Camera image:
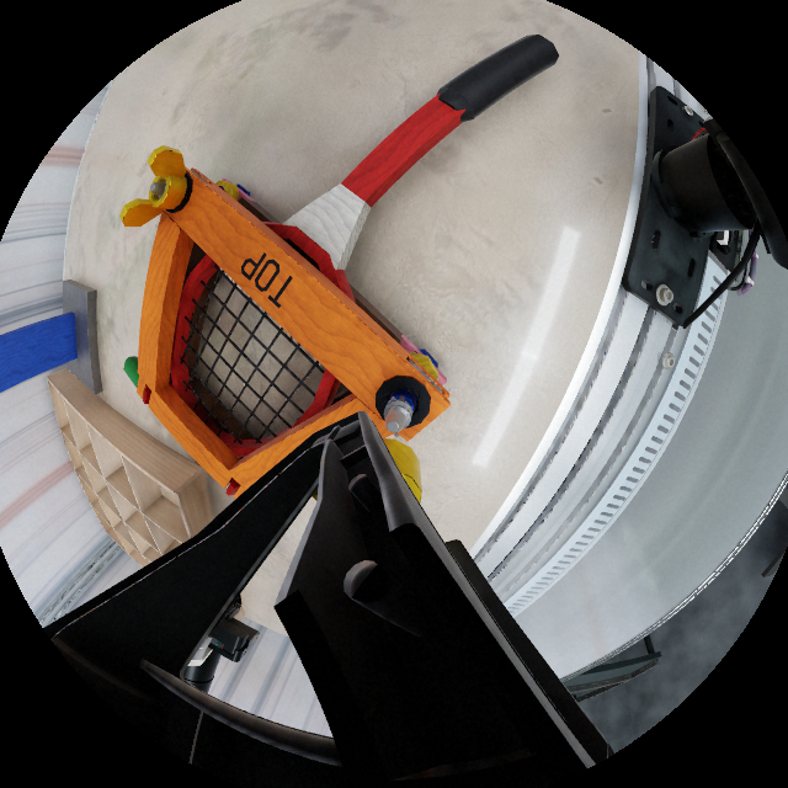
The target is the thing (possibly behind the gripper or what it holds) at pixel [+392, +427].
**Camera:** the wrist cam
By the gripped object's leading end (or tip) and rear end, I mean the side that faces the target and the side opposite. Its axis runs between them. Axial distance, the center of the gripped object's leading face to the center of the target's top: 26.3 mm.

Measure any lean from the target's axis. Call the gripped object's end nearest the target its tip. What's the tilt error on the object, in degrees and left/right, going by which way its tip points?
10° left
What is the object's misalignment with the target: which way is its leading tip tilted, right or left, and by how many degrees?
Left, 10 degrees
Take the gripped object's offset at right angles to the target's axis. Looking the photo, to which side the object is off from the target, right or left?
Right
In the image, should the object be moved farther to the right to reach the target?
No
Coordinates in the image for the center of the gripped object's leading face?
(384, 466)
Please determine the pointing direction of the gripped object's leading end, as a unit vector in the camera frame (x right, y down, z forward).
[0.02, -0.43, 0.90]
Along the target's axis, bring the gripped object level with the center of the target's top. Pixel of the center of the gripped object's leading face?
(397, 428)
